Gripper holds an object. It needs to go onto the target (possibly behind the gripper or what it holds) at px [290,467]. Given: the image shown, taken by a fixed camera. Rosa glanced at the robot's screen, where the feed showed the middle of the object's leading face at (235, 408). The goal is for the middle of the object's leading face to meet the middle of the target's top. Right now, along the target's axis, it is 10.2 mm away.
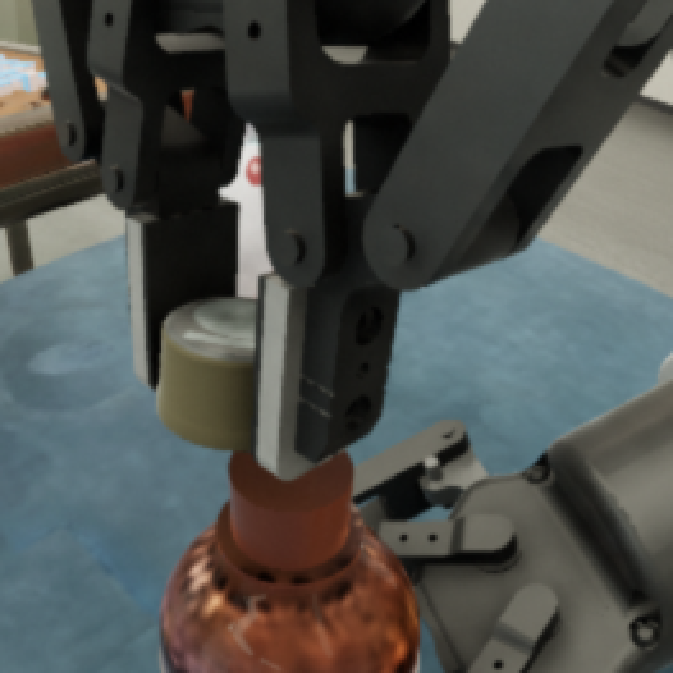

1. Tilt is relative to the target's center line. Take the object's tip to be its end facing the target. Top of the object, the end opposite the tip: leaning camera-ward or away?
Away

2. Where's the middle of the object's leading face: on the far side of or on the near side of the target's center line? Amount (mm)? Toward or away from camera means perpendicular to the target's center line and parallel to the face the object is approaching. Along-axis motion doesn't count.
Far side, 6.0 mm

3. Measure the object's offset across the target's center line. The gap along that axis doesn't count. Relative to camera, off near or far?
Far

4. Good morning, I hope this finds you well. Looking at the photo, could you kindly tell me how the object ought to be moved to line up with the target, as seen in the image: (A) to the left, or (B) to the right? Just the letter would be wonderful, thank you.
B

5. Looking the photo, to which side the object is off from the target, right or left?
Left
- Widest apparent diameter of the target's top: 125 px
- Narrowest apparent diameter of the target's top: 84 px
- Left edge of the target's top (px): (227, 468)
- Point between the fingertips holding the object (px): (242, 384)
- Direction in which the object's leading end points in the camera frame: [-0.16, 0.81, 0.56]
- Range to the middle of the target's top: 14.7 cm
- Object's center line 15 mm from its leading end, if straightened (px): (233, 343)
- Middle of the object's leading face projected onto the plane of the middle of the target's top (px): (236, 448)
